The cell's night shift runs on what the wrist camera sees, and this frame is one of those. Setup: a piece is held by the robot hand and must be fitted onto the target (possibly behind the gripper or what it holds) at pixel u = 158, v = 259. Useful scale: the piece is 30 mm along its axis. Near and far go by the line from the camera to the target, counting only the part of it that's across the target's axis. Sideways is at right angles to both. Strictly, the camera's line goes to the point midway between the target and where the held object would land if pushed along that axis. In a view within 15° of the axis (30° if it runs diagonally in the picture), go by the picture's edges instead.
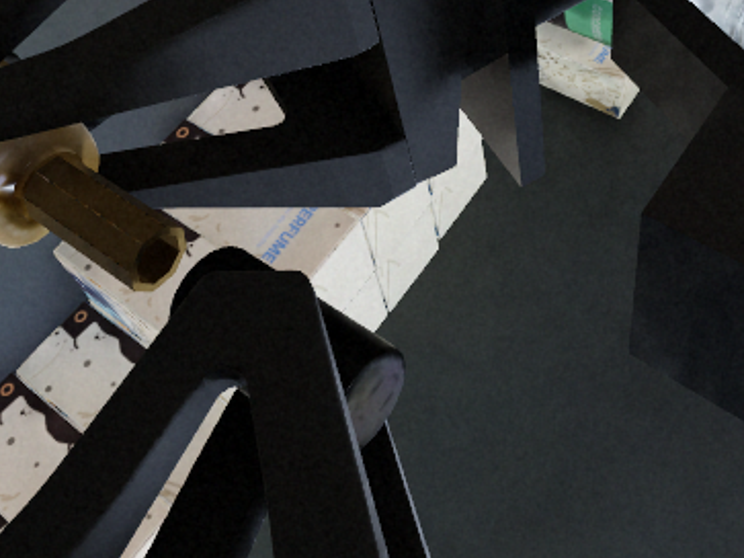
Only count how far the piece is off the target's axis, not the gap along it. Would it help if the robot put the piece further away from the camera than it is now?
Yes
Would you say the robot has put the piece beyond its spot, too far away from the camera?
No
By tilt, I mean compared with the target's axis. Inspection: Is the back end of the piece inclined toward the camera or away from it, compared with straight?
The back end is inclined 3° toward the camera.
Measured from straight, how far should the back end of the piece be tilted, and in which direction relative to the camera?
3°, away from the camera
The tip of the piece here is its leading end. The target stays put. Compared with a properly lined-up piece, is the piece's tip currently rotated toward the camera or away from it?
The tip is rotated 3° away from the camera.
